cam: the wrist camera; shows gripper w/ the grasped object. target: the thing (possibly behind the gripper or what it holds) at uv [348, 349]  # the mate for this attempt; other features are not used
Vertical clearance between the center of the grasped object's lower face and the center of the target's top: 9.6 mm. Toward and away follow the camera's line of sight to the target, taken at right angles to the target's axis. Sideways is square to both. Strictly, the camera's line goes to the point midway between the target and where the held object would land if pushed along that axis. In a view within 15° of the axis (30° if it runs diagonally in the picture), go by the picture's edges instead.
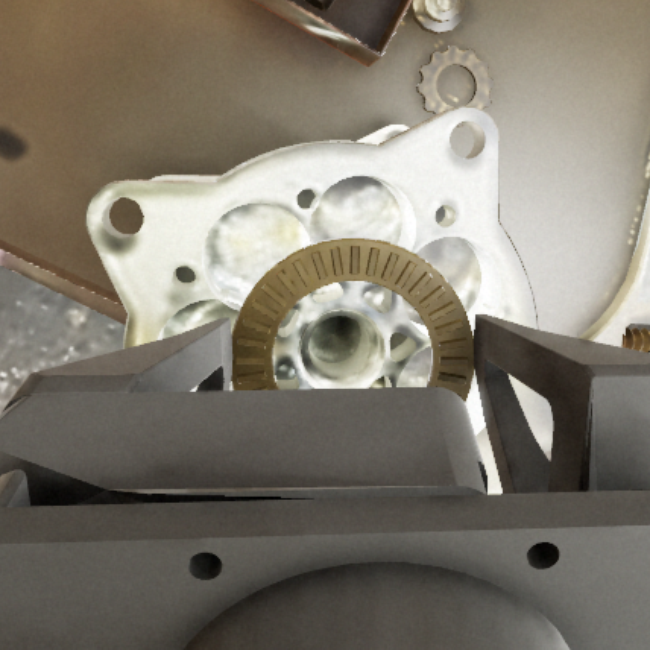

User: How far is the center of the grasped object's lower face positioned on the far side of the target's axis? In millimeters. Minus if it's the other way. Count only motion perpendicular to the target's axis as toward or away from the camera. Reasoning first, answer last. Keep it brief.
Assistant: Leading end at [352, 357], target at [348, 349]
Gap along the axis ≈ 9.6 mm
Pushed straight on, it lands at [347, 348]
Its miss has a component of 1.9 px towards the camera
Scale that way ≈ 3.45 px/mm
Offset = 1.9 / 3.45 = 0.6 mm
Answer: -0.6
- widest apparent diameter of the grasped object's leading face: 244 px
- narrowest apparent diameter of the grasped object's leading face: 236 px
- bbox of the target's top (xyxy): [74, 95, 590, 623]
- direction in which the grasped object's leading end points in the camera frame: [-0.04, -0.08, 1.00]
